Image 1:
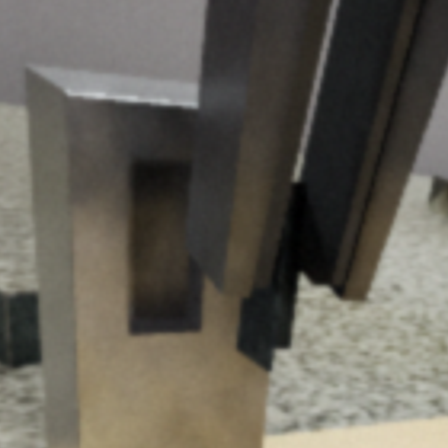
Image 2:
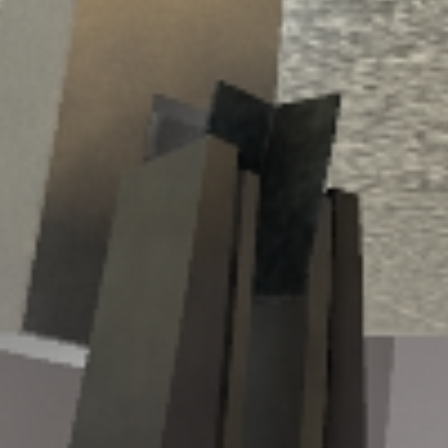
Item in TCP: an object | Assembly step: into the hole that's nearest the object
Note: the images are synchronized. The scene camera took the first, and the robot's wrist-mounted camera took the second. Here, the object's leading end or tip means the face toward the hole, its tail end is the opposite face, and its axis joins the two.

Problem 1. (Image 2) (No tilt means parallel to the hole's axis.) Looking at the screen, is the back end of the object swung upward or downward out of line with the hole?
downward
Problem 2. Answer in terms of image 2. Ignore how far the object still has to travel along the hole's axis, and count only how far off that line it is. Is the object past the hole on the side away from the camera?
No
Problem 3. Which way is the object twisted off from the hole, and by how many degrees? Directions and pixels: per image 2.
Clockwise, 4.6°
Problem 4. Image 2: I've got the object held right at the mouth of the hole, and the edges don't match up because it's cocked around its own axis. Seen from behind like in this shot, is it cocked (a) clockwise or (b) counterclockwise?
a
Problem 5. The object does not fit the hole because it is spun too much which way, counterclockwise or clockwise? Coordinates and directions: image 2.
clockwise
